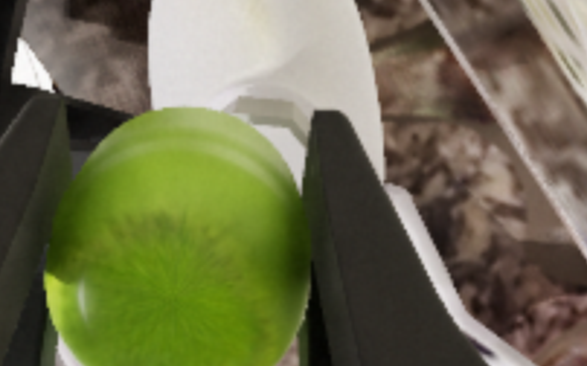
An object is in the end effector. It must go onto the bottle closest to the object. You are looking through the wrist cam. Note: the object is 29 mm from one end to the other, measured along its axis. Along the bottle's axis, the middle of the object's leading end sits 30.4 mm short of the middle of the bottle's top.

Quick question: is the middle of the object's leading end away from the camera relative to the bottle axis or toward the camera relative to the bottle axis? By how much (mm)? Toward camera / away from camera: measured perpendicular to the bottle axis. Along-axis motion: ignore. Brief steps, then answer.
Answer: Leading end at (186, 219), bottle at (256, 183)
Gap along the axis ≈ 30.4 mm
Pushed straight on, it lands at (210, 154)
Its miss has a component of 16.7 px toward the camera
Scale that way ≈ 6.85 px/mm
Offset = 16.7 / 6.85 = 2.4 mm
Final answer: toward, 2.4 mm

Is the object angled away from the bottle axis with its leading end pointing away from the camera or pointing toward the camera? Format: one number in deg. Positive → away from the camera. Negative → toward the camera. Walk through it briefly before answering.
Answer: Leading end at (186, 219)
20 mm back along its center line: (178, 271)
If it were straight, that would be at (163, 282)
The difference has a component of 14.3 px toward the camera
At about 9.73 px/mm, that's 14.3 / 9.73 = 1.5 mm
Its tail end leans asin(1.5 / 20) = 4° that way, so its leading end points away from the camera
Final answer: 4

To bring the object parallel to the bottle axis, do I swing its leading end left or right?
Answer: right

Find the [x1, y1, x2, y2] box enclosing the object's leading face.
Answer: [71, 104, 302, 329]

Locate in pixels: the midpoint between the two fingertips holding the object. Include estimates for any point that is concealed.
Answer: (187, 140)

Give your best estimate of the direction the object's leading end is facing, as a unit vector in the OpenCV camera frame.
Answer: [0.04, -0.18, 0.98]

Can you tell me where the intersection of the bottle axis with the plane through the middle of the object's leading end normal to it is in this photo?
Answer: (243, 256)
